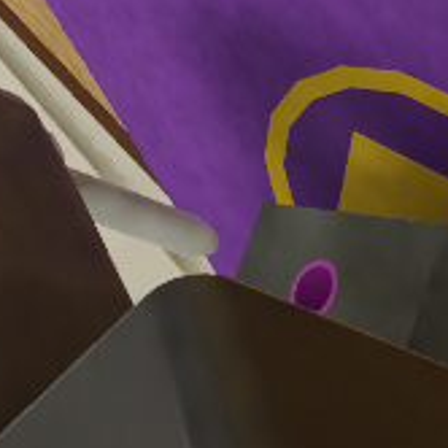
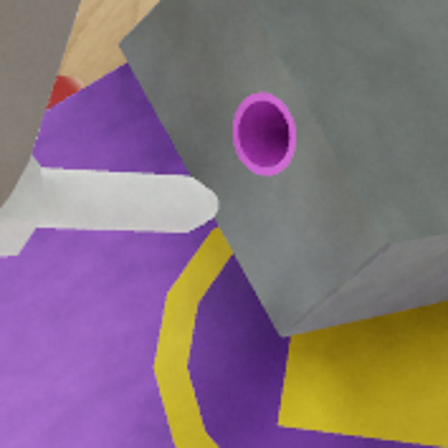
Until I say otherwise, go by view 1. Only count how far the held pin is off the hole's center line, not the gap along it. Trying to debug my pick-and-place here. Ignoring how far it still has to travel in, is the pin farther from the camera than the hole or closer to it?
Farther

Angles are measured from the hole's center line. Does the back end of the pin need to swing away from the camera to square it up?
Yes

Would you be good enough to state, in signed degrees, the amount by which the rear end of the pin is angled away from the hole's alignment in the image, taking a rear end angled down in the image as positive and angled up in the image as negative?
+5°
